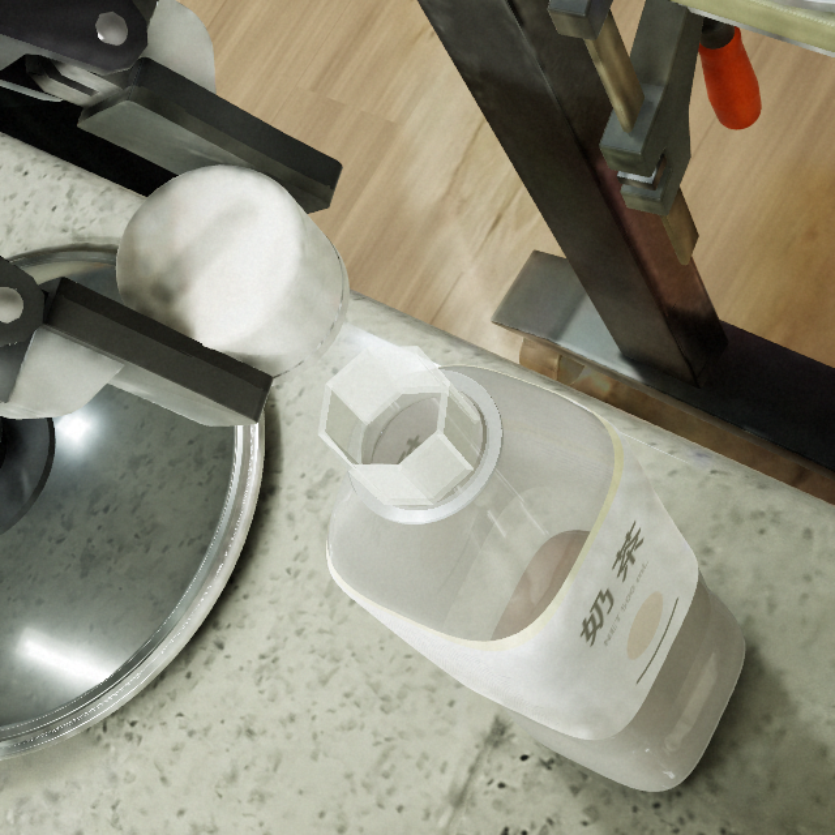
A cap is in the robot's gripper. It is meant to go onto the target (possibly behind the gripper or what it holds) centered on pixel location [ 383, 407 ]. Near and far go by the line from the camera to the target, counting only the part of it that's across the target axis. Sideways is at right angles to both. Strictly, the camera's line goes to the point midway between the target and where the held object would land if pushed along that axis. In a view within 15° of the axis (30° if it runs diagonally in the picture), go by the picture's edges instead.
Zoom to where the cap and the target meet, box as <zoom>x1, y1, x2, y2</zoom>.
<zoom>160, 180, 580, 600</zoom>
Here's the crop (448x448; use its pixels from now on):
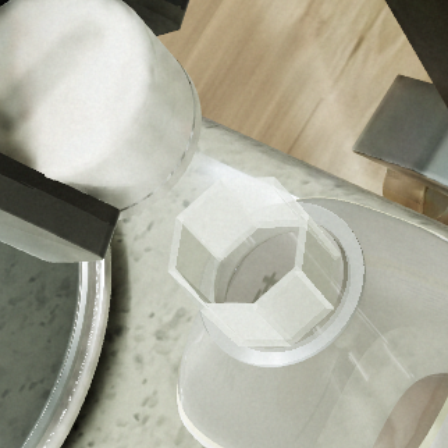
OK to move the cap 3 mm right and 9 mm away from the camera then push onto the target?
Not yet. That move goes the wrong way. Tilt the cap's tail end 9° away from the camera, pivoting on its bottom. Shift the cap 3 mm right and 9 mm toward the camera. Then slide it straight on.
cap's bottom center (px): (104, 130)
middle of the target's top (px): (237, 242)
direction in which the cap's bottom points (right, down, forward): [0.23, 0.28, 0.93]
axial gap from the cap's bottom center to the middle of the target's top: 36 mm
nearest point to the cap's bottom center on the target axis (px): (153, 150)
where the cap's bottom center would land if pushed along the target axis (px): (192, 223)
